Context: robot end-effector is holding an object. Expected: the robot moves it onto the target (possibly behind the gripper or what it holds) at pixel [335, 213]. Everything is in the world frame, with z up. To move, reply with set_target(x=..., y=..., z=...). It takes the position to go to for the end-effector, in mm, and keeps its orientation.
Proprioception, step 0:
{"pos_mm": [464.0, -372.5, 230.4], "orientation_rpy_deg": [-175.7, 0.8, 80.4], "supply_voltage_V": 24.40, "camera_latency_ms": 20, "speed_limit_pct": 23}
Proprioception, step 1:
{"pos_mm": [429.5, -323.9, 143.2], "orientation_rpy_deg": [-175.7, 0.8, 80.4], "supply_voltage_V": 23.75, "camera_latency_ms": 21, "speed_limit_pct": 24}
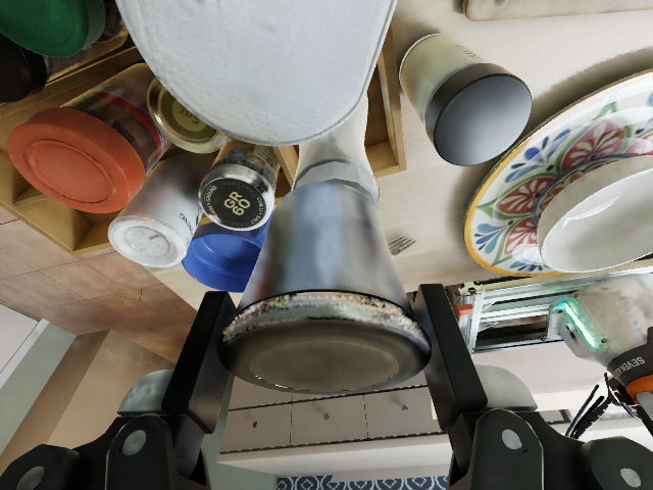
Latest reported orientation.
[-175.7, 0.8, 80.4]

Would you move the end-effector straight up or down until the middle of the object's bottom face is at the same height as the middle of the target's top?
set_target(x=429.5, y=-323.9, z=128.1)

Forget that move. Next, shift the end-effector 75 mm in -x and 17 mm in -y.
set_target(x=354.5, y=-340.9, z=143.2)
